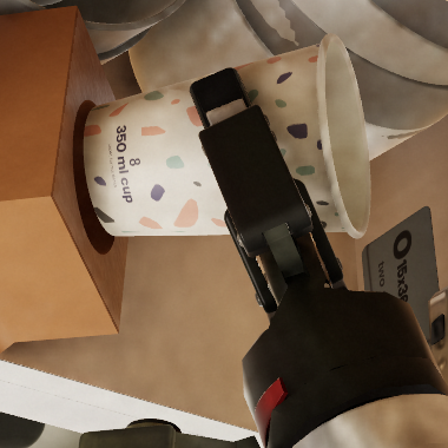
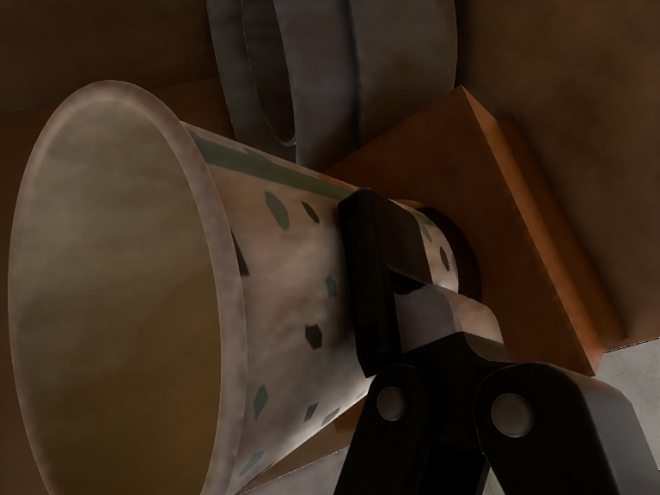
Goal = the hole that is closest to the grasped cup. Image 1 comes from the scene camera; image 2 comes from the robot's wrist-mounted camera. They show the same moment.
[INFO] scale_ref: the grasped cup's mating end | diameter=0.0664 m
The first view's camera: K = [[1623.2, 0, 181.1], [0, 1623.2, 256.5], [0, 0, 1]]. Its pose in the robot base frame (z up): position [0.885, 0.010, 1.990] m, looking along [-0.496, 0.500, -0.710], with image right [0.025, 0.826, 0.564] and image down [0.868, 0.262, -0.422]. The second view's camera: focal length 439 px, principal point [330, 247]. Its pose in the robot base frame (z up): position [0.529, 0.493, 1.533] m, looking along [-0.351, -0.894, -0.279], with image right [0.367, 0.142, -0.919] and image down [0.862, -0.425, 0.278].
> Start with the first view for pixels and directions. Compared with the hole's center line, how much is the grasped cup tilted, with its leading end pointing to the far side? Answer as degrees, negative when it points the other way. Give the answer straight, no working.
4
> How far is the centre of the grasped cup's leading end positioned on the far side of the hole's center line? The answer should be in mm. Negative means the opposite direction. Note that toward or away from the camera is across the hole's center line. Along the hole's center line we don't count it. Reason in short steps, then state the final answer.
The first view: leading end at [107, 171], hole at [96, 177]
The second view: leading end at [385, 279], hole at [392, 288]
Let g be the gap along the axis, d the offset away from the first view's camera, and s the offset downward in the first view
s ≈ -2.3 mm
In the first view it looks 5.2 mm out along the axis: 0.96 g + 0.27 d = 5.2
In the second view it looks -3.5 mm across the axis (down is positive): -0.81 d + 0.58 s = -3.5
Solving: g = 4.7 mm, d = 2.7 mm
Answer: 2.7
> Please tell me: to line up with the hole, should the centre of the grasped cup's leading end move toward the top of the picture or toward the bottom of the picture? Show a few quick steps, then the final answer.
Leading end at [107, 171], hole at [96, 177]
Gap along the axis ≈ 4.6 mm
Pushed straight in, it lands at [97, 172]
Its miss has a component of 5.2 px toward the top of the picture
Scale that way ≈ 2.23 px/mm
Offset = 5.2 / 2.23 = 2.3 mm
Answer: down
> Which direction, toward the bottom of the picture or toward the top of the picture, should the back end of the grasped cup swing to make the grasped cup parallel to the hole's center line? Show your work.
Leading end at [107, 171]
50 mm back along its center line: [213, 156]
If it were straight, that would be at [215, 159]
The difference has a component of 3.8 px toward the top of the picture
At about 2.26 px/mm, that's 3.8 / 2.26 = 1.7 mm
Its back end leans asin(1.7 / 50) = 2° that way, so its leading end points toward the bottom of the picture
Answer: down
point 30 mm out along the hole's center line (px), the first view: [161, 170]
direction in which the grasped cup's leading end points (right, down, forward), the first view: [-0.95, 0.12, 0.29]
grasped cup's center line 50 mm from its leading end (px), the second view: [299, 292]
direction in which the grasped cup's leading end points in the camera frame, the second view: [0.62, -0.02, 0.79]
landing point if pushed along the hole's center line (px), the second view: [390, 279]
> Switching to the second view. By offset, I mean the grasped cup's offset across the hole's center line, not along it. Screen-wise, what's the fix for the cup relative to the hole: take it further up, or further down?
Take it further down on the screen.
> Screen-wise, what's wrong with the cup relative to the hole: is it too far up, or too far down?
It's too far up on the screen.
